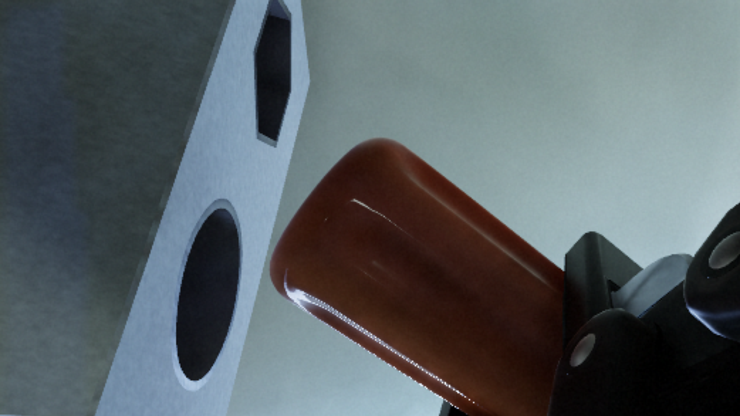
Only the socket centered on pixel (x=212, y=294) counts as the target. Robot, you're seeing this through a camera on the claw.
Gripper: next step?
Swing the held object's rear end 27 degrees toward the top of the picture, pivoting on its leading end. Move the held object 18.4 mm toward the bottom of the picture and 20.4 mm further from the camera. Then slide it straight in.
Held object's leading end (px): (319, 201)
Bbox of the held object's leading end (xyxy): [261, 130, 372, 272]
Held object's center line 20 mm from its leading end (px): (424, 277)
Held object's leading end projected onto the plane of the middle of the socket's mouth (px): (184, 176)
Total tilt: 27 degrees
